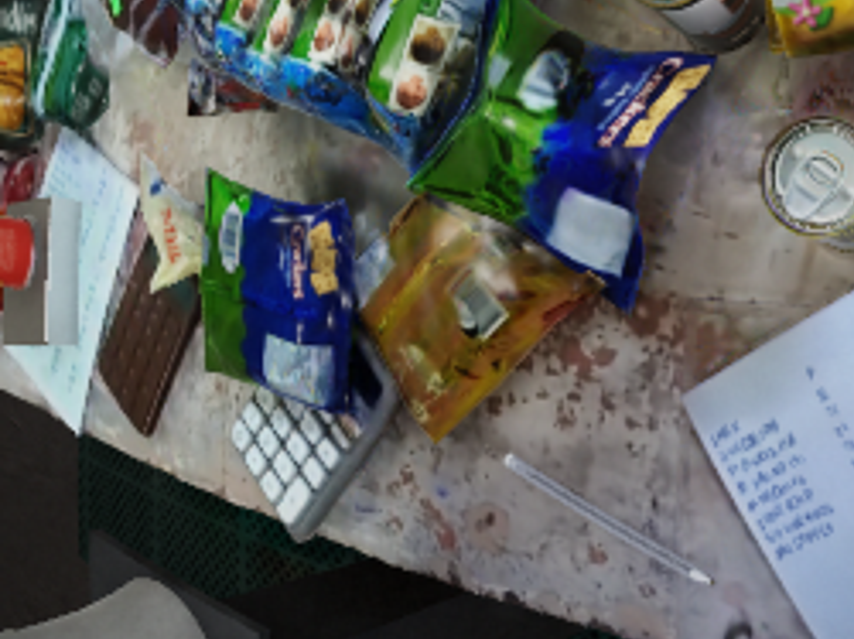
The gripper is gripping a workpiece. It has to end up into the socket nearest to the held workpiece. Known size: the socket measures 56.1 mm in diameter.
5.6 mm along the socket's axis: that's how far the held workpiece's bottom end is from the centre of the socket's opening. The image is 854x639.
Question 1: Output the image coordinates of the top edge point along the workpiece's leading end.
(24, 217)
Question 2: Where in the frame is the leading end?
(21, 253)
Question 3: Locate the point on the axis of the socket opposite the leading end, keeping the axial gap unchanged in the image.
(20, 250)
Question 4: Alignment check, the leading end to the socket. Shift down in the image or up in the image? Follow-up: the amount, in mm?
Can't tell exactly from this view: probably between 11.0 mm up and 1.0 mm down. A closer look or another angle would help.
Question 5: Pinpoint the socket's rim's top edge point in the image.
(29, 214)
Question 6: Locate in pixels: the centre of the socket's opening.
(26, 250)
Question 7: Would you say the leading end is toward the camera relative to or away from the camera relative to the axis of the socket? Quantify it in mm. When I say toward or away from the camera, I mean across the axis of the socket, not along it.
Unclear from this view: somewhere between 17.0 mm toward and 9.0 mm away. A closer look or another angle would help.
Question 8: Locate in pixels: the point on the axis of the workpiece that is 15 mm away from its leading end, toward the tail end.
(7, 252)
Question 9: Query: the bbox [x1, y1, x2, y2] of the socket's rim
[11, 214, 41, 287]
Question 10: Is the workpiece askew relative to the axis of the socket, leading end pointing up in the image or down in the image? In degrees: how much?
Up, 1 degree
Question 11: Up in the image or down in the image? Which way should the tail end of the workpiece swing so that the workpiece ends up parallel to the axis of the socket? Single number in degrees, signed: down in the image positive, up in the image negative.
-1
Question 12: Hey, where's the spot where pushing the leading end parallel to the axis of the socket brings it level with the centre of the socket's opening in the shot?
(26, 254)
